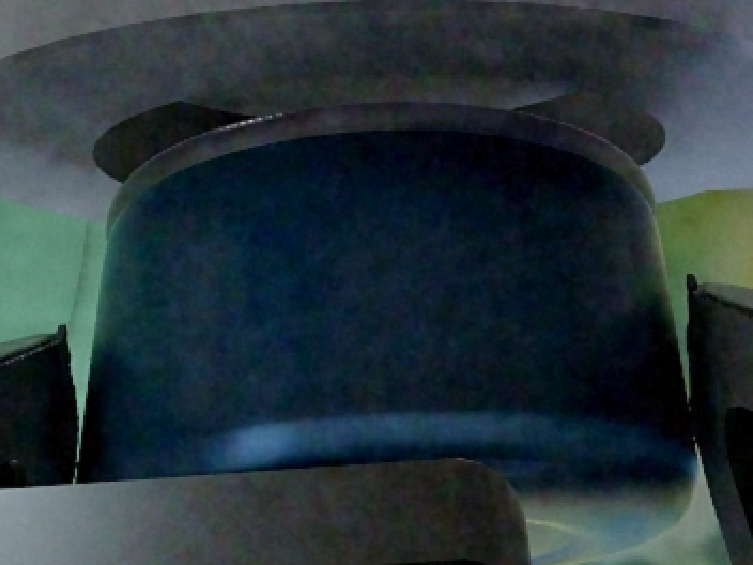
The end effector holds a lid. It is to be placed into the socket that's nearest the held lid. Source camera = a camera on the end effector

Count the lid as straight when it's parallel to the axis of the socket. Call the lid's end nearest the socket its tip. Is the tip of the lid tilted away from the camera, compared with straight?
Yes

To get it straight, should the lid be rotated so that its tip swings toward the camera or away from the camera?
Toward the camera

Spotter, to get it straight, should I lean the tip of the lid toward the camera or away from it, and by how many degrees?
Toward the camera, 11.0°
